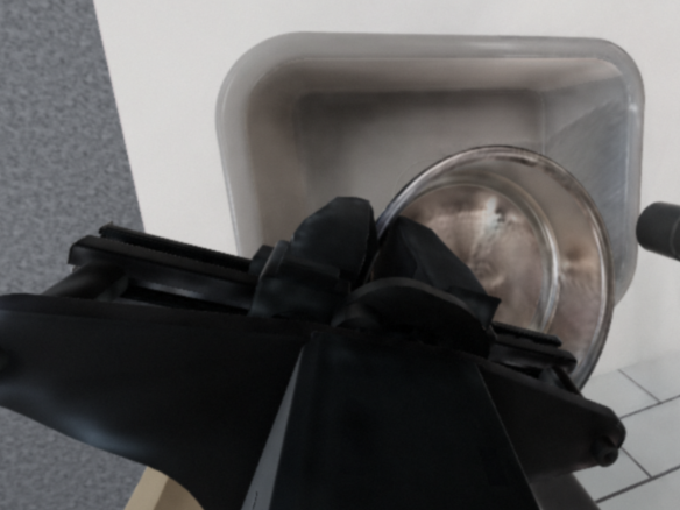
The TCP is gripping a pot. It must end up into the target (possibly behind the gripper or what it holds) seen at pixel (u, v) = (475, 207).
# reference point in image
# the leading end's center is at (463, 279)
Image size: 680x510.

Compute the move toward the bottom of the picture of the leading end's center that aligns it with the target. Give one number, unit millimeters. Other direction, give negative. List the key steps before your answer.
Leading end at (463, 279), target at (475, 207)
Gap along the axis ≈ 57.9 mm
Pushed straight in, it lands at (425, 241)
Its miss has a component of 30.0 px toward the bottom of the picture
Scale that way ≈ 1.74 px/mm
Offset = 30.0 / 1.74 = 17.2 mm
Answer: -17.2

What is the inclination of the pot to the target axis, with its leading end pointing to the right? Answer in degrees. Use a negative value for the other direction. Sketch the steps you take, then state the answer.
Leading end at (463, 279)
30 mm back along its center line: (506, 297)
If it were straight, that would be at (498, 313)
The difference has a component of 8.1 px to the right
At about 2.82 px/mm, that's 8.1 / 2.82 = 2.9 mm
Its tail end leans asin(2.9 / 30) = 6° that way, so its leading end points to the left
Answer: -6

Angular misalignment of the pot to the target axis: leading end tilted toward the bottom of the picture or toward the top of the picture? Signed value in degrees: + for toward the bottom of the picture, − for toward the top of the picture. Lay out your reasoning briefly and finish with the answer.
Leading end at (463, 279)
30 mm back along its center line: (506, 297)
If it were straight, that would be at (498, 313)
The difference has a component of 13.7 px toward the top of the picture
At about 2.9 px/mm, that's 13.7 / 2.9 = 4.7 mm
Its tail end leans asin(4.7 / 30) = 9° that way, so its leading end points toward the bottom of the picture
Answer: 9

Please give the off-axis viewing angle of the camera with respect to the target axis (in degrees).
26°
